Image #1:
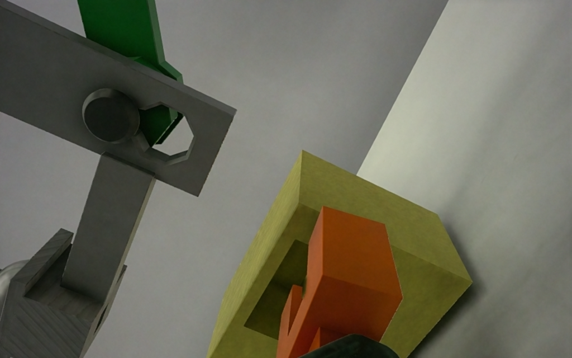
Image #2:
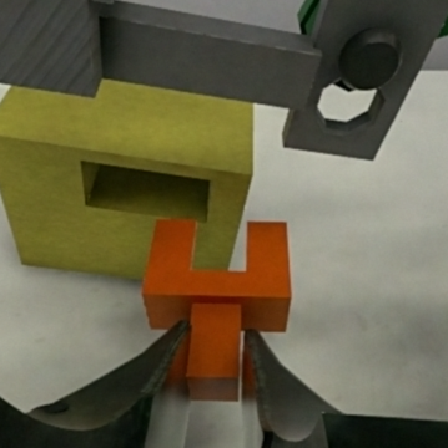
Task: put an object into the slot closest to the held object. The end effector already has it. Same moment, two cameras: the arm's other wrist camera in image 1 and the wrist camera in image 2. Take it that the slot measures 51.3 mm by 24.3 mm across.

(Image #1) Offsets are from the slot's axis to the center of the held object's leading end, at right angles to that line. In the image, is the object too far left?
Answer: No
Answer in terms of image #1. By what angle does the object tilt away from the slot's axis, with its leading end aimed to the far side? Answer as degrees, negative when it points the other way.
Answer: 0
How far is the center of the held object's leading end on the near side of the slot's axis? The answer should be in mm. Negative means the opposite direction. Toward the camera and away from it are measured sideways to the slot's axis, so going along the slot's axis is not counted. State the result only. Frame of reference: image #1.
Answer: 29
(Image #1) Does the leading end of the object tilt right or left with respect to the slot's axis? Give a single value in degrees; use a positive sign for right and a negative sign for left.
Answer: 1
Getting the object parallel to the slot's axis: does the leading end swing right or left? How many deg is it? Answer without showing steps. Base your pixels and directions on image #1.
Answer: 1° left
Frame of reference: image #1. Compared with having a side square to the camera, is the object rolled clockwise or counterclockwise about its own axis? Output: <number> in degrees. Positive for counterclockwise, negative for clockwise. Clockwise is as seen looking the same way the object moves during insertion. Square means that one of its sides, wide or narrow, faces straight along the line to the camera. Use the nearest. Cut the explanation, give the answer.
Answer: -20
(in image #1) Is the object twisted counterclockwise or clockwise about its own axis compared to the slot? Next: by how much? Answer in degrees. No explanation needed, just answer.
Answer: 10° counterclockwise
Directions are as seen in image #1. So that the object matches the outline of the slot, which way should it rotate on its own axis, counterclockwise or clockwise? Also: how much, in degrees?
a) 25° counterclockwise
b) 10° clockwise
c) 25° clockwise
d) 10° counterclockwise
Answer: b
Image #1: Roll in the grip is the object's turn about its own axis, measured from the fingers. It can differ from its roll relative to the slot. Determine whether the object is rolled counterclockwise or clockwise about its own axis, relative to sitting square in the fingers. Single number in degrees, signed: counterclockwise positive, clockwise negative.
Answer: 1
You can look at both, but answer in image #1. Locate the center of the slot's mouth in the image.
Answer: (294, 296)
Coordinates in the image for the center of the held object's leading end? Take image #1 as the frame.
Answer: (329, 272)
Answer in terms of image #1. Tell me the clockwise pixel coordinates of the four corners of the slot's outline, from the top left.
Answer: (295, 238), (350, 263), (292, 346), (243, 326)
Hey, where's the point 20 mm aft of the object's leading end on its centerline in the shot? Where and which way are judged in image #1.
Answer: (330, 313)
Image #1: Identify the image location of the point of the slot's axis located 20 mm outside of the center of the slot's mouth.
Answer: (291, 332)
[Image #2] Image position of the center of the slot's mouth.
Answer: (147, 193)
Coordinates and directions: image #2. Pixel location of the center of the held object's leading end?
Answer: (222, 239)
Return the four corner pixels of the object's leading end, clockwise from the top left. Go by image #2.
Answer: (156, 218), (286, 221), (282, 259), (163, 256)
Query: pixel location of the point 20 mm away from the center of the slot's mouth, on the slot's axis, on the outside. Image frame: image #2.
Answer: (139, 229)
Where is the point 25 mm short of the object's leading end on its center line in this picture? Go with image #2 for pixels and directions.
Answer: (218, 290)
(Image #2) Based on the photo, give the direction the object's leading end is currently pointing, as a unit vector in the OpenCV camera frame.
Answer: [0.03, -0.76, 0.65]
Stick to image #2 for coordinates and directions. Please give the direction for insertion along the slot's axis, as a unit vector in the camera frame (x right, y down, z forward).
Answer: [0.02, -0.77, 0.64]
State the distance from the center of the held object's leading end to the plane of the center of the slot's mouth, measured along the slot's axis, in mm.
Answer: 20
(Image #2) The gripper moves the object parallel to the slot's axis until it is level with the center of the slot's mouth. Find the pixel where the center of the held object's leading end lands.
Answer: (224, 203)
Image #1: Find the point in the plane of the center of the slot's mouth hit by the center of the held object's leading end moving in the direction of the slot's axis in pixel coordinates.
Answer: (328, 238)
